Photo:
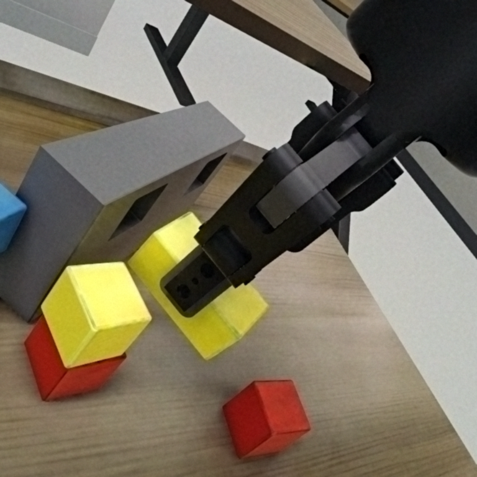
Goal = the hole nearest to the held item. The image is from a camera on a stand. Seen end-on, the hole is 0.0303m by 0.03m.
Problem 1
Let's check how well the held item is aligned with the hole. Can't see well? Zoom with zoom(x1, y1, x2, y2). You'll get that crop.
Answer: zoom(70, 120, 300, 350)
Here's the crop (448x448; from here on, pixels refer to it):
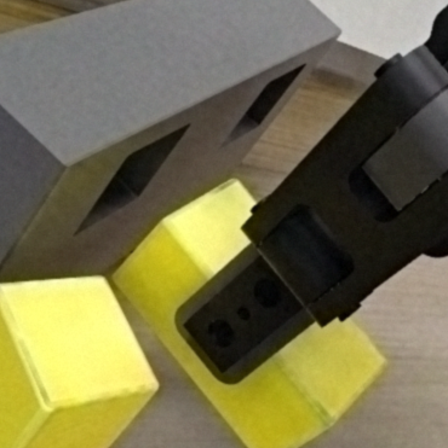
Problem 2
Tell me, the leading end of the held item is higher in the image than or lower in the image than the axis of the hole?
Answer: Lower
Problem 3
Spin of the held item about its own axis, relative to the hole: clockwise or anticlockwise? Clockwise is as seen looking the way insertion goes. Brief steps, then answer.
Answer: Across its leading end, its midline runs from [133, 248] to [208, 204]
Matched to the hole, that would run from [138, 243] to [204, 209]
So it's rolled about 9° anticlockwise
Answer: Anticlockwise
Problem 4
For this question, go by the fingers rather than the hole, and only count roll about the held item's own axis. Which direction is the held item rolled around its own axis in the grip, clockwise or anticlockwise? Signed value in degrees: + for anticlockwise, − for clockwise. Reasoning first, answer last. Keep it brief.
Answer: Across its leading end, its midline runs from [133, 248] to [208, 204]
Square in the fingers, that would run from [140, 242] to [202, 210]
So it's rolled about 12° anticlockwise
Answer: 12
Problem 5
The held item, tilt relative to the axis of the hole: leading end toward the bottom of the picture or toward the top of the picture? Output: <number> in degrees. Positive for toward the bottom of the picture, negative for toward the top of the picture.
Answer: -7
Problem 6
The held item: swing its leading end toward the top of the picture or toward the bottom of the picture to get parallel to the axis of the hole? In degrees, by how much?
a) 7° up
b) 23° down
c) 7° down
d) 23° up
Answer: c
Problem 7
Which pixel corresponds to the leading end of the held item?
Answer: [173, 225]
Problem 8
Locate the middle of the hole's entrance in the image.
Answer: [133, 178]
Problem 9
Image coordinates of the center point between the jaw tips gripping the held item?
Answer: [257, 307]
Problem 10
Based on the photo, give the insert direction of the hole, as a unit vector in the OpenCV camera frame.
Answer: [-0.73, -0.68, 0.04]
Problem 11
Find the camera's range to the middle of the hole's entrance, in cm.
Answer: 25.0 cm
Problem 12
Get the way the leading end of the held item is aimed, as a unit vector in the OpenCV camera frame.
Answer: [-0.64, -0.77, 0.04]
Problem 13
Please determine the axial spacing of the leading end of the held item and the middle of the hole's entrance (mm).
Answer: 16.1
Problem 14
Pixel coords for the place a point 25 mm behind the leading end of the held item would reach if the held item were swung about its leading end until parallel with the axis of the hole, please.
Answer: [245, 293]
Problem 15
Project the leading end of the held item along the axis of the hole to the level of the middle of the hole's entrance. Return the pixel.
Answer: [126, 181]
